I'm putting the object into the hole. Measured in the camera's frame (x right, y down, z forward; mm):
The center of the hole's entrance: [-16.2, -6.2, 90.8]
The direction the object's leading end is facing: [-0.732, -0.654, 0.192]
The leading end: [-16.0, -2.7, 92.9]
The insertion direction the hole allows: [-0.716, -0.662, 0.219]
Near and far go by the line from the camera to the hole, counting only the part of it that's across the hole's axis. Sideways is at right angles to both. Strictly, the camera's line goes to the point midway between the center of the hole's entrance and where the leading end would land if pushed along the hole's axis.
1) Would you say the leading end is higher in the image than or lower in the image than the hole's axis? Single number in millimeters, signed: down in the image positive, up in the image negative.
2.2

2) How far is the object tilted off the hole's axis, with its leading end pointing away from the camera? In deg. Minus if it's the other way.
-1

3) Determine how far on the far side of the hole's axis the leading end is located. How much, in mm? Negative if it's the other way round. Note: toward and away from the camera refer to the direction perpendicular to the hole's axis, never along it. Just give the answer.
2.8

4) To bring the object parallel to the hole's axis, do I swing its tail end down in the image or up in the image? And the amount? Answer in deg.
1° down
